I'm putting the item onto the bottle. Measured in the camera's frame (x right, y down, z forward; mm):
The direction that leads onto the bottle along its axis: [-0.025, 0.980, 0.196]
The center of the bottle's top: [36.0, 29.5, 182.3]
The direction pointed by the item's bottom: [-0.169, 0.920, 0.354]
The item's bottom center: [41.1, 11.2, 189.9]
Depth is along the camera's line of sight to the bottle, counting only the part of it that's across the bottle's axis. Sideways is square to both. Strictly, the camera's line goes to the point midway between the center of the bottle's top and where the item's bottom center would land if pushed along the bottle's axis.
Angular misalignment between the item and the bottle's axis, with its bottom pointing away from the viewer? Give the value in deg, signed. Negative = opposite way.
8
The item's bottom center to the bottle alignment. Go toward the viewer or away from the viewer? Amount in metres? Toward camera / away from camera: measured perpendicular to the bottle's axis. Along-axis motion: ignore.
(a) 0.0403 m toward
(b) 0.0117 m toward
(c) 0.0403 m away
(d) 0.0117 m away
b
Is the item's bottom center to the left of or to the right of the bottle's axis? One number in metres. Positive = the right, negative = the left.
0.0022
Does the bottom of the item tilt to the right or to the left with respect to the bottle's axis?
Left
